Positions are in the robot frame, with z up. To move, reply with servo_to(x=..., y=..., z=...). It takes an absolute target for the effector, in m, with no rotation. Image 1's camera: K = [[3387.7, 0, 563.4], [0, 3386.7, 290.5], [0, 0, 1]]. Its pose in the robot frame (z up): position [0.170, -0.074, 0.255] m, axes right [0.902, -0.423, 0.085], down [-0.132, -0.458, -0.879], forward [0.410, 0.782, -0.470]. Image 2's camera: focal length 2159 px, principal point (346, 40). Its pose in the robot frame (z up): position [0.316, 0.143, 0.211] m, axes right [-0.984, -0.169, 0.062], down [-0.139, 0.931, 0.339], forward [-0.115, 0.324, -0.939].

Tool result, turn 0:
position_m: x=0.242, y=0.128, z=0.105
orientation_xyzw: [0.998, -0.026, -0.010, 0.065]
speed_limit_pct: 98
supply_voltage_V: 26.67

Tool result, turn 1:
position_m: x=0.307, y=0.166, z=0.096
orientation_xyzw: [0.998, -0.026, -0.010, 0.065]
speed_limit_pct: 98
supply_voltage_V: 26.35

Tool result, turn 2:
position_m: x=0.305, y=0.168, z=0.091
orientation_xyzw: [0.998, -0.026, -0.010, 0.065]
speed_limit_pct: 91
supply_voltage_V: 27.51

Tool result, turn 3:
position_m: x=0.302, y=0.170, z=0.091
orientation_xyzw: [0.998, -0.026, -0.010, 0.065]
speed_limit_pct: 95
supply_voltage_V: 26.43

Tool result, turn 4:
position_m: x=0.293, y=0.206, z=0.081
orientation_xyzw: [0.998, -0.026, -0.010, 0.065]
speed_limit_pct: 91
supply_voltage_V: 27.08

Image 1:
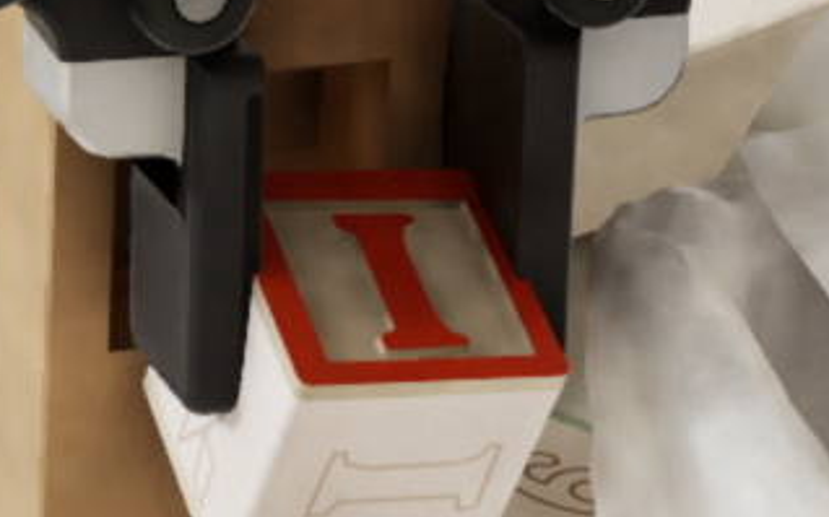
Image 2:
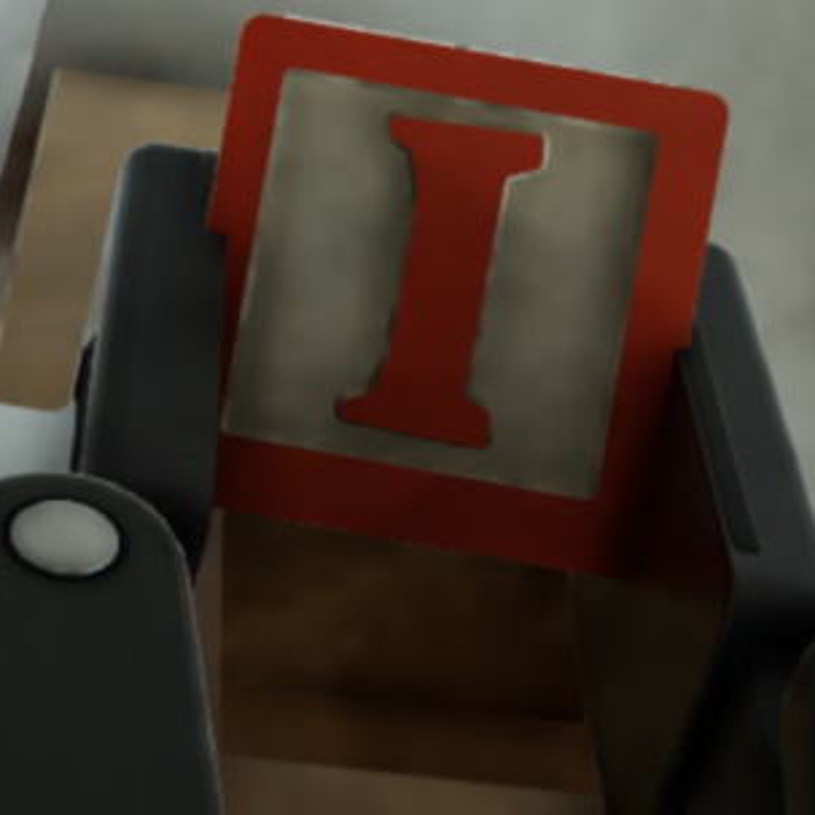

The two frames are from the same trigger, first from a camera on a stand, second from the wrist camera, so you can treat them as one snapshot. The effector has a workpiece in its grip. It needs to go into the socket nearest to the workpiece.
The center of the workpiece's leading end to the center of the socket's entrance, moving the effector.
servo_to(x=0.289, y=0.213, z=0.086)

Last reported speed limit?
91%

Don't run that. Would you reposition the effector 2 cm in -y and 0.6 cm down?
servo_to(x=0.293, y=0.186, z=0.075)

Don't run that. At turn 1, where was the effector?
x=0.307, y=0.166, z=0.096

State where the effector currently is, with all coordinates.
x=0.293, y=0.206, z=0.081
